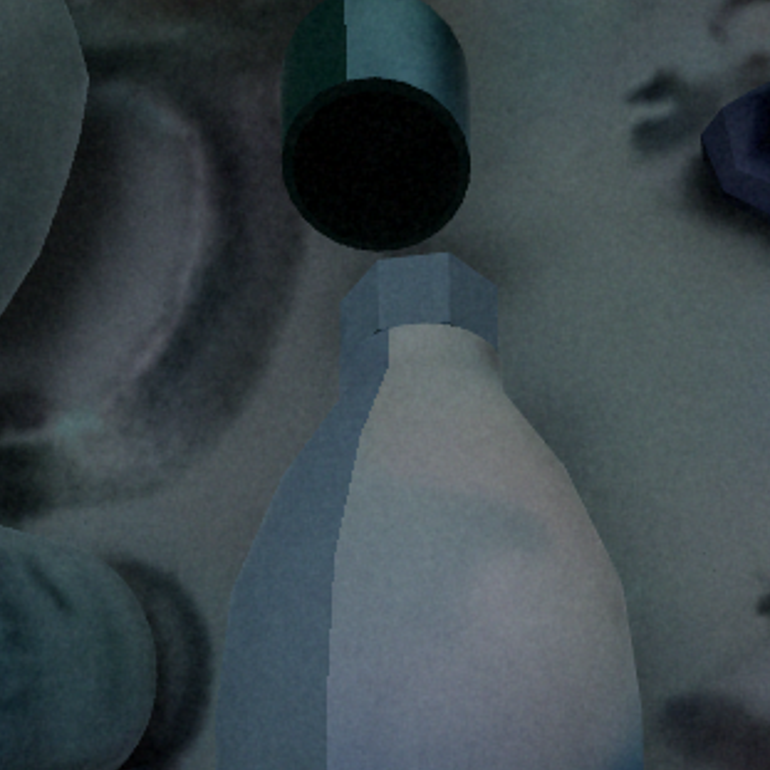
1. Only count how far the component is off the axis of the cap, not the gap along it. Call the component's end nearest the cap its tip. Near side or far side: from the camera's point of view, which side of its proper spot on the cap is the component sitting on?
Near side
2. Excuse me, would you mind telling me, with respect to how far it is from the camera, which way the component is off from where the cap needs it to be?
Too near the camera
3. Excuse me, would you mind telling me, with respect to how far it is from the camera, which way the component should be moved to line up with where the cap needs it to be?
Farther from the camera
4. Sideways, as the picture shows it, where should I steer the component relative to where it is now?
Further left
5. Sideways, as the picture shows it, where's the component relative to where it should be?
Too far right
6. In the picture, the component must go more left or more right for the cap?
More left
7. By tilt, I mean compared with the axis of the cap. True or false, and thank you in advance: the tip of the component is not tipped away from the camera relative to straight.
False
